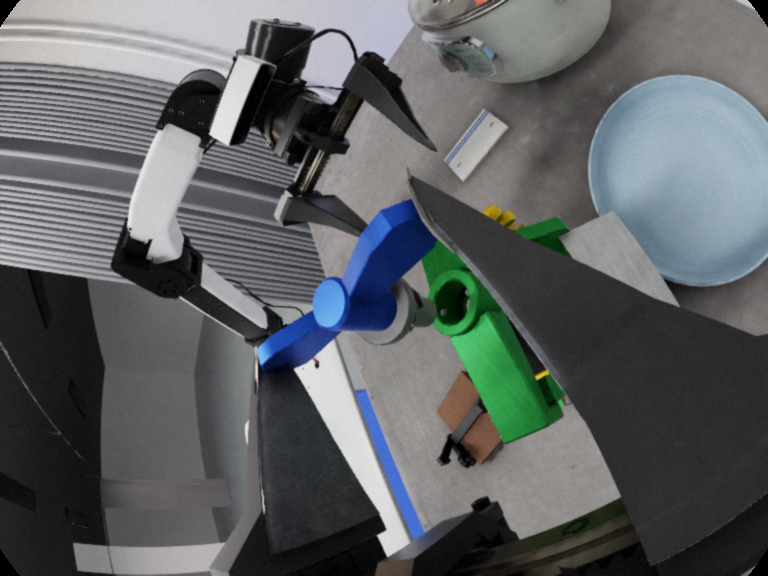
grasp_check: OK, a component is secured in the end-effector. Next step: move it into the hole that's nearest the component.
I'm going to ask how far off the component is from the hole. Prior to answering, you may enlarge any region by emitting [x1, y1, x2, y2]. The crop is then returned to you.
[310, 190, 540, 420]
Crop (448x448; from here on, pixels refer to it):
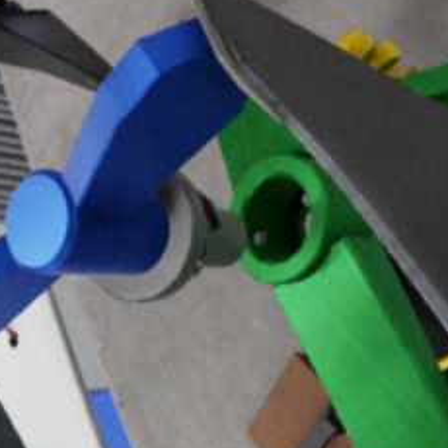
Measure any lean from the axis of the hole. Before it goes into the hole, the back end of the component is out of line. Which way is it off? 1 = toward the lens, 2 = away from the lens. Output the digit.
1
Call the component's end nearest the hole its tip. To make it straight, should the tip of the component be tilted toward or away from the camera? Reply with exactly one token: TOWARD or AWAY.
TOWARD
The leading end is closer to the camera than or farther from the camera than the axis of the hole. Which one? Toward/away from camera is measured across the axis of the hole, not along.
closer
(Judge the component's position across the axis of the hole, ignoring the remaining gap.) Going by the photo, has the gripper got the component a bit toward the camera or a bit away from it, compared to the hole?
A bit toward the camera, 2 mm.
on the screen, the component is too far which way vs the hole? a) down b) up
a
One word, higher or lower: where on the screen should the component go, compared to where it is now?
higher
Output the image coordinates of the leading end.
(225, 238)
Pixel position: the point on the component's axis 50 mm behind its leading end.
(46, 222)
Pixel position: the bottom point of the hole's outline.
(268, 262)
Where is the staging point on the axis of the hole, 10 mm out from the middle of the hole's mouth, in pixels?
(244, 214)
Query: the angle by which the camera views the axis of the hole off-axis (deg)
40 degrees
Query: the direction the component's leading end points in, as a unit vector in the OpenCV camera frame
[0.61, 0.11, 0.78]
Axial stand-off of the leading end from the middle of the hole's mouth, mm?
17 mm
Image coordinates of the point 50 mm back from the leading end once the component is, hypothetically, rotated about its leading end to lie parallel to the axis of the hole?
(1, 215)
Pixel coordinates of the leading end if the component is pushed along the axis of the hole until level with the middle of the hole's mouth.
(277, 243)
